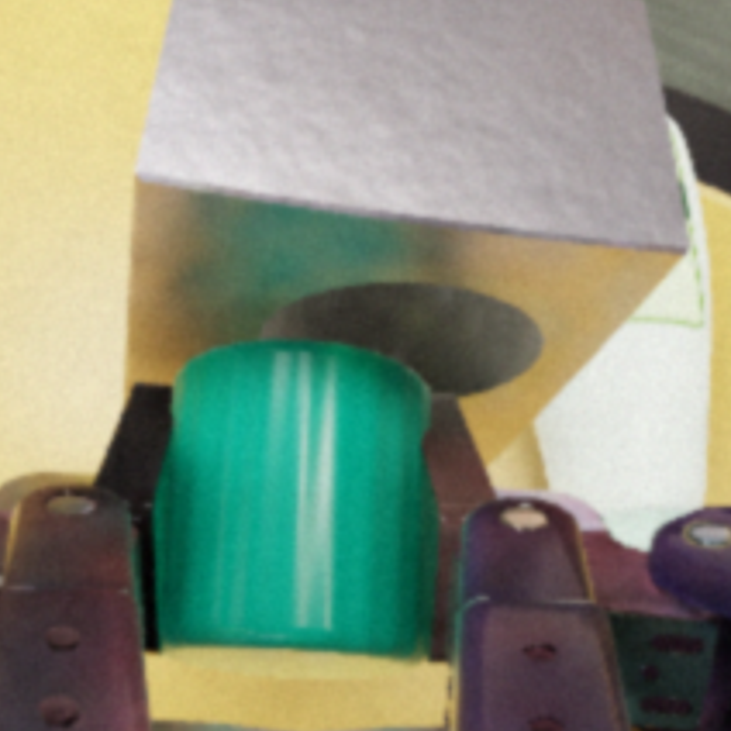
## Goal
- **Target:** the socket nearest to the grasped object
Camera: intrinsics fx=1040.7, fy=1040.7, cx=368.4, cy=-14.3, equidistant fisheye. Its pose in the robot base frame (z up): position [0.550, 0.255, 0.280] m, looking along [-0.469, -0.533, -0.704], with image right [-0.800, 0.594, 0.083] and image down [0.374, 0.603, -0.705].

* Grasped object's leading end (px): [302, 387]
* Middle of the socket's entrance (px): [401, 349]
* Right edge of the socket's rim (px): [542, 352]
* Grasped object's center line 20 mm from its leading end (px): [294, 527]
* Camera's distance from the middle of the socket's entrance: 13.9 cm
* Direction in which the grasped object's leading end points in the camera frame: [0.02, -0.71, 0.70]
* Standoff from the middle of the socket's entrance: 3.3 mm
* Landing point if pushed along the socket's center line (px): [304, 365]

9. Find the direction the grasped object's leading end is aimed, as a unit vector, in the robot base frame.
[-0.61, -0.79, 0.01]

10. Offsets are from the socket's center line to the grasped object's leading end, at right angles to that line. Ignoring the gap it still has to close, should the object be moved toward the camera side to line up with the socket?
Yes

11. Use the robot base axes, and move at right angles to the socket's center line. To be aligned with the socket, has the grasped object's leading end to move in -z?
No

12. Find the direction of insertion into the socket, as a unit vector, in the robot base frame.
[-0.62, -0.78, 0.00]
